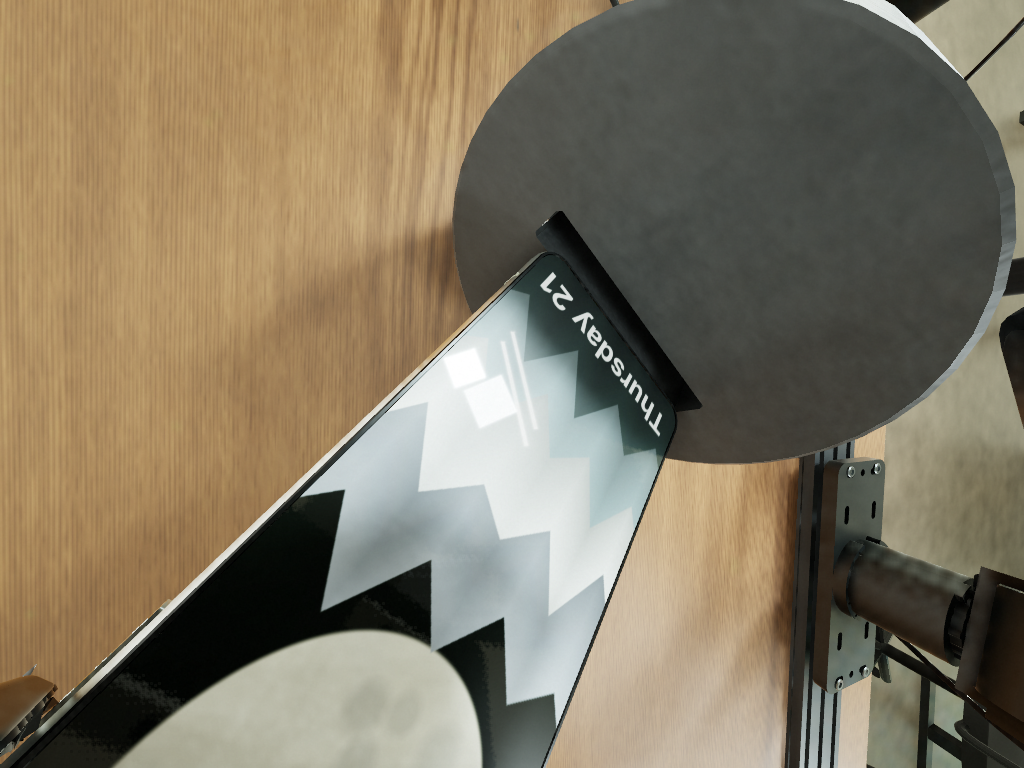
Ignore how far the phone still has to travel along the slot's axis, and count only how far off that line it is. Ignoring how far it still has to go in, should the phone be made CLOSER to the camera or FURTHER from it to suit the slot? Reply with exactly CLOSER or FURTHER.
CLOSER
